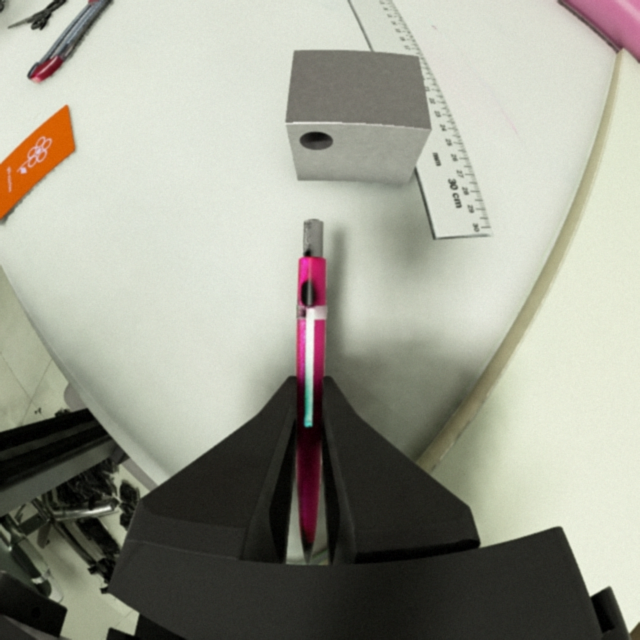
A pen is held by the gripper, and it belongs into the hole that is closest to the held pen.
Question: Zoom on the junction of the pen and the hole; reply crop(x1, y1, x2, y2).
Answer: crop(160, 50, 450, 340)
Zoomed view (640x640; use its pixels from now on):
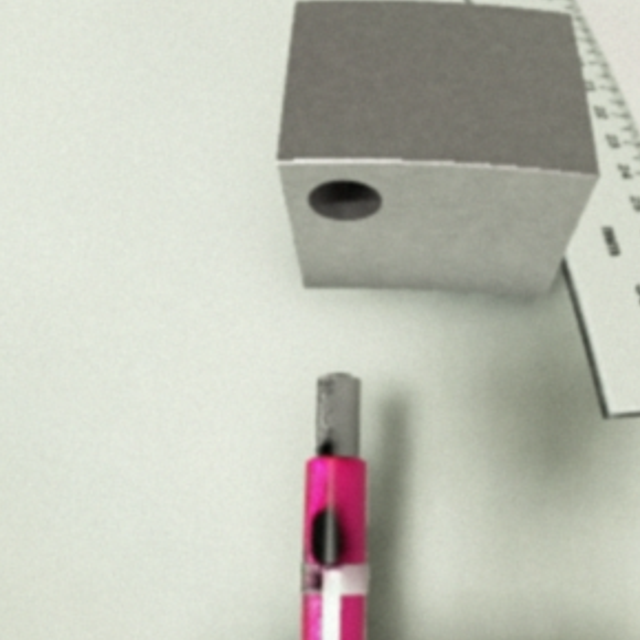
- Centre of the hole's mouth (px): (344, 201)
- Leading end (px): (338, 376)
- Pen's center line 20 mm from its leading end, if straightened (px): (333, 502)
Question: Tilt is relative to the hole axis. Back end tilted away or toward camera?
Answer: away
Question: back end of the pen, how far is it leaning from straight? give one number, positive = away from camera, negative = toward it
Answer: +8°
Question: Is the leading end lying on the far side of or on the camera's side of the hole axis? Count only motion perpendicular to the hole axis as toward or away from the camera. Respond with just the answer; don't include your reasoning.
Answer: Camera's side
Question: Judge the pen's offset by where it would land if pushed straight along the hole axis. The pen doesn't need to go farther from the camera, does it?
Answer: Yes, it does.
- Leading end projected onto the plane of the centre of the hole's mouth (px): (346, 194)
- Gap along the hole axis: 35 mm
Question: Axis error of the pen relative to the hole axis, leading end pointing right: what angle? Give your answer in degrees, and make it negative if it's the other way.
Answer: -1
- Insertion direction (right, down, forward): [0.03, -1.00, 0.07]
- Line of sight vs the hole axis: 55 deg
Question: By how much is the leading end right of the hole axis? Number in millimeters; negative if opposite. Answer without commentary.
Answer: 0
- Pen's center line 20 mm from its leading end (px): (335, 505)
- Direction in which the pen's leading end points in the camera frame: [0.02, -1.00, -0.07]
